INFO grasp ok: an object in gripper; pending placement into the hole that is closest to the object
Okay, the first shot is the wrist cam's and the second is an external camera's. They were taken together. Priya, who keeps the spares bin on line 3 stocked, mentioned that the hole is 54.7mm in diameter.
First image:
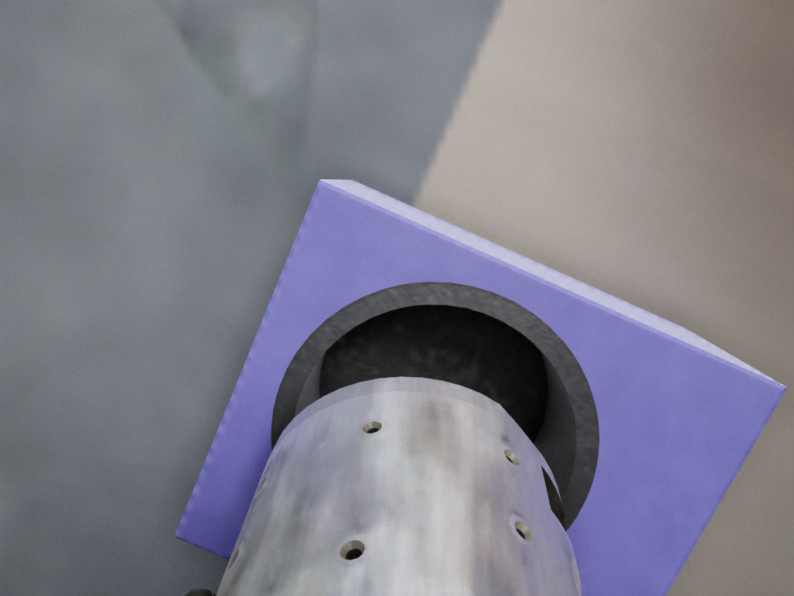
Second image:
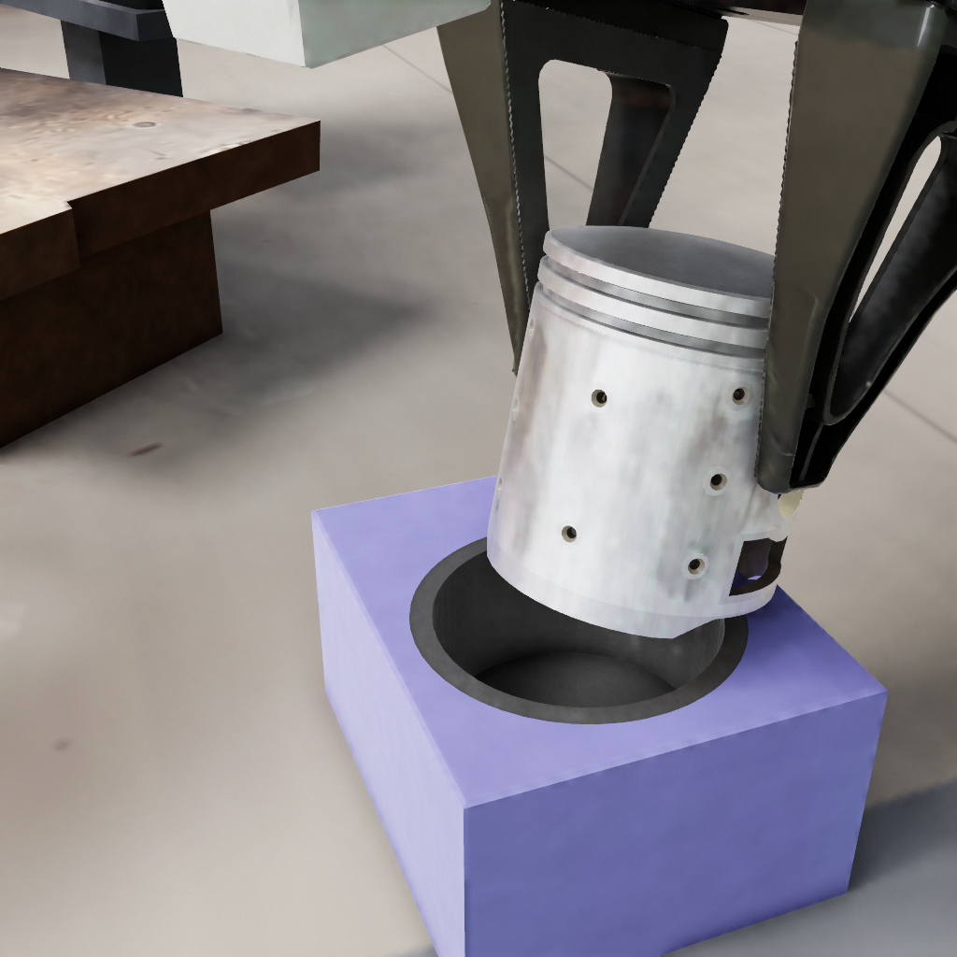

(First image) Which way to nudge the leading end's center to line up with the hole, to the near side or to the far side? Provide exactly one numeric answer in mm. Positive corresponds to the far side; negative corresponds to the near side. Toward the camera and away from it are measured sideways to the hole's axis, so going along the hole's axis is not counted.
-8.5
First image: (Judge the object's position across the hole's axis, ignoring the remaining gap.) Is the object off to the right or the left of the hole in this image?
The left
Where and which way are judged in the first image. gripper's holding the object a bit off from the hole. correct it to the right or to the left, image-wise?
to the right
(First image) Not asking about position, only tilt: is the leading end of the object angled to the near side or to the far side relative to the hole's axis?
near side
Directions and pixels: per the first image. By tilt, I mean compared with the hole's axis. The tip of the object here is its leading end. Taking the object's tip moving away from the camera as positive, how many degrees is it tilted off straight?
-14°
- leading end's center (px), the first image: [408, 503]
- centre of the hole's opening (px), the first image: [433, 443]
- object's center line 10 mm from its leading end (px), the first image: [406, 544]
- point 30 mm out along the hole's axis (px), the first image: [433, 524]
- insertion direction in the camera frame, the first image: [0.05, -0.18, 0.98]
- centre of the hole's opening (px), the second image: [577, 612]
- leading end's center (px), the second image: [626, 569]
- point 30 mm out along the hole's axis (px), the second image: [583, 473]
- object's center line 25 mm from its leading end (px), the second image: [656, 445]
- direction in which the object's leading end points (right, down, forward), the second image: [-0.17, 0.92, 0.34]
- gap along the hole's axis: 7.9 mm
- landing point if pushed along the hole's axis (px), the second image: [623, 603]
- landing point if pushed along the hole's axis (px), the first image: [410, 483]
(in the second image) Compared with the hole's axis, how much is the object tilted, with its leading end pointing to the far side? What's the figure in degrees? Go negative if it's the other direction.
-10
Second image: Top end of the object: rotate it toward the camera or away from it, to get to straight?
Toward
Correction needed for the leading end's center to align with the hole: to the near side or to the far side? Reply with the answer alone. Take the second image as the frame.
near side
